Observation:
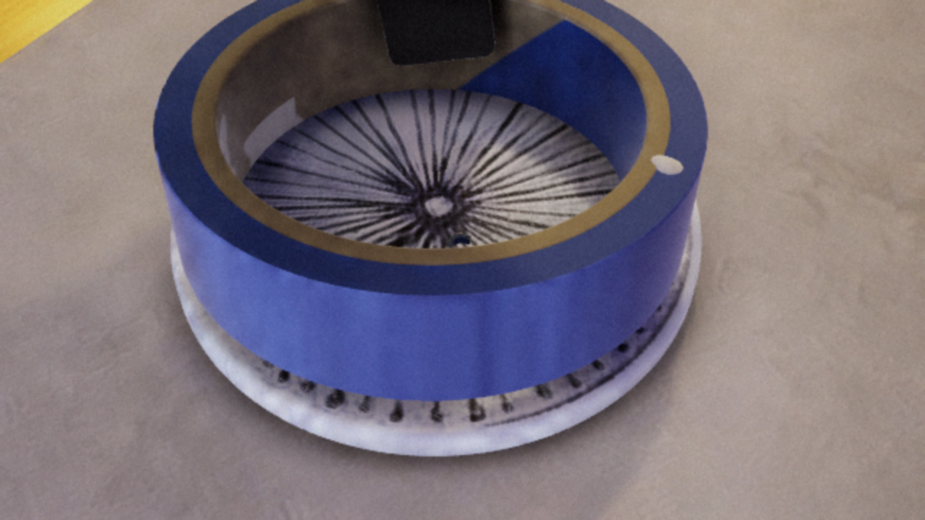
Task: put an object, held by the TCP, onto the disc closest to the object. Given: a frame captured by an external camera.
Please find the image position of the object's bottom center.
(432, 203)
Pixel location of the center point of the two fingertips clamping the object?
(442, 26)
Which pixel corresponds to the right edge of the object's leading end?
(681, 201)
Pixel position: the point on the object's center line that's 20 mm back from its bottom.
(432, 118)
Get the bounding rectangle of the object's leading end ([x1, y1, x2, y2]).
[177, 62, 685, 400]
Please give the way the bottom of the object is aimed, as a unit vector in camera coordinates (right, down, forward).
[-0.01, 0.71, 0.70]
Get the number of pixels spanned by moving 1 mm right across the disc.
5.1
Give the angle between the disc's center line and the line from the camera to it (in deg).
43°
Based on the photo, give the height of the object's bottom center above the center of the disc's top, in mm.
6.6 mm
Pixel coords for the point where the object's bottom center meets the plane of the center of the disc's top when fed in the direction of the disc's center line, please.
(433, 226)
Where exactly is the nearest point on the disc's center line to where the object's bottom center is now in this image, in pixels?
(436, 185)
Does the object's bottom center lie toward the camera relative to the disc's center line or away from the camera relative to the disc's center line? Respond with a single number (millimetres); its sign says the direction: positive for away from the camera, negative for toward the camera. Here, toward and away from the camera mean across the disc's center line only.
-4.7
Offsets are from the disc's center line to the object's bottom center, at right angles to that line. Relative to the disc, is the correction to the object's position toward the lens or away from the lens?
Away from the lens
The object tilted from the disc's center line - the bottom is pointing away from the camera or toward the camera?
Toward
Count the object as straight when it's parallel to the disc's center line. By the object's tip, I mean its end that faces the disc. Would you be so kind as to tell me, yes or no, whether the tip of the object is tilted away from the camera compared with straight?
No
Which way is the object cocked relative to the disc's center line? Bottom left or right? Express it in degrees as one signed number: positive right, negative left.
-1
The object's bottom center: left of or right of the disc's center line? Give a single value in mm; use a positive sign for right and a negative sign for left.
-0.8
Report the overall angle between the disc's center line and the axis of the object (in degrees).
6°
